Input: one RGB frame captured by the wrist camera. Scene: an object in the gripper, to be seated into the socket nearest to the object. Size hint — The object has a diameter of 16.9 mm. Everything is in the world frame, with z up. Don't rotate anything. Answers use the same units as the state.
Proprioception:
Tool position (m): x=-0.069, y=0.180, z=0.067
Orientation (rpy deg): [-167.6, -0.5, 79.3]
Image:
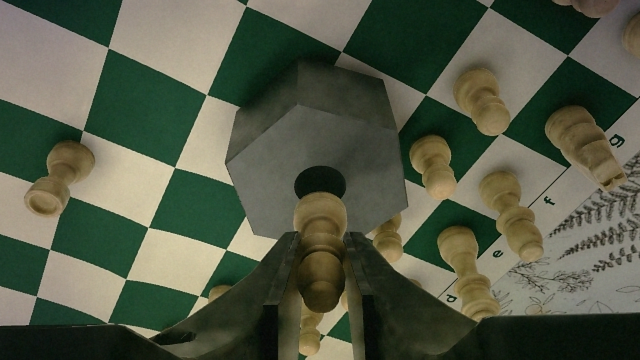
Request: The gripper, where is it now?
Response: x=-0.069, y=0.180, z=0.067
